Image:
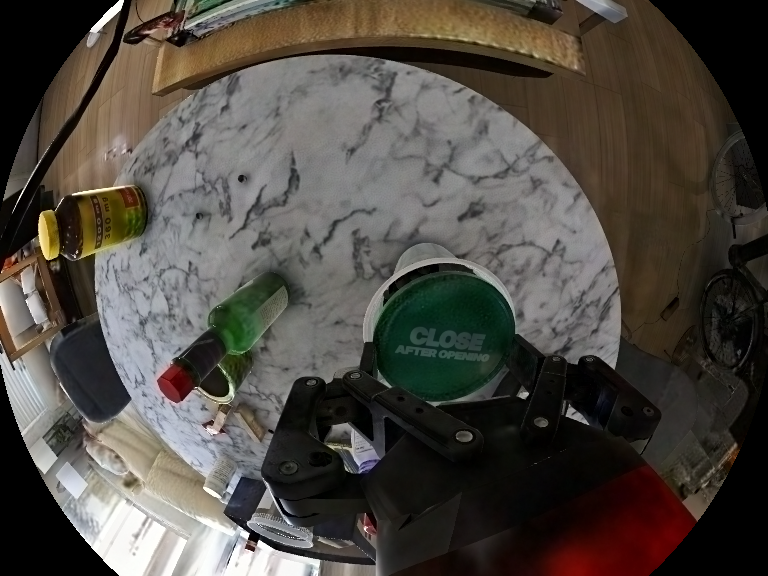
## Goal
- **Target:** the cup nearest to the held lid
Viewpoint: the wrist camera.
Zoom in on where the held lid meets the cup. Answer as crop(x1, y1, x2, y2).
crop(300, 160, 630, 490)
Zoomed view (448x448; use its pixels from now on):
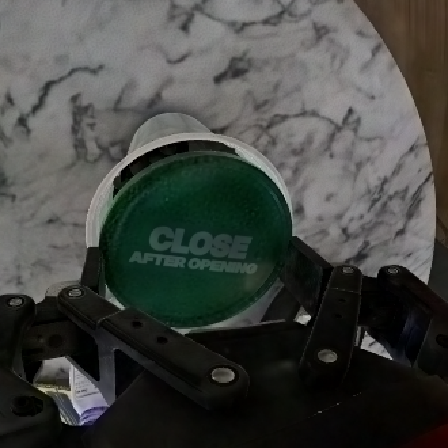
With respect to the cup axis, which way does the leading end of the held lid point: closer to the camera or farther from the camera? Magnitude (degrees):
farther, 1°
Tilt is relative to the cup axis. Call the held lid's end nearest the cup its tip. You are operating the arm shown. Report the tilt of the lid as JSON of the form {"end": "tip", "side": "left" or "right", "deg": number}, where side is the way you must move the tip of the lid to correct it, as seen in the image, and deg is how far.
{"end": "tip", "side": "right", "deg": 4}
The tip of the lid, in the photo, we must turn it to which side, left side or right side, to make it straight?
right
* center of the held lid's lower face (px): [197, 245]
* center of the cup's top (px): [192, 239]
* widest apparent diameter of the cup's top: 211 px
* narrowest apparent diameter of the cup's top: 180 px
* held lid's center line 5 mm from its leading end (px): [199, 251]
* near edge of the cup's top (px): [165, 138]
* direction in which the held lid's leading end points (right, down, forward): [0.01, -0.32, 0.95]
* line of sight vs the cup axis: 32°
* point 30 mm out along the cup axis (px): [202, 279]
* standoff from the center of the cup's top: 4 mm
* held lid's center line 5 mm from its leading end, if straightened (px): [198, 251]
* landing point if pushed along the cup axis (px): [195, 240]
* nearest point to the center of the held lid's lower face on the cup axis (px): [193, 244]
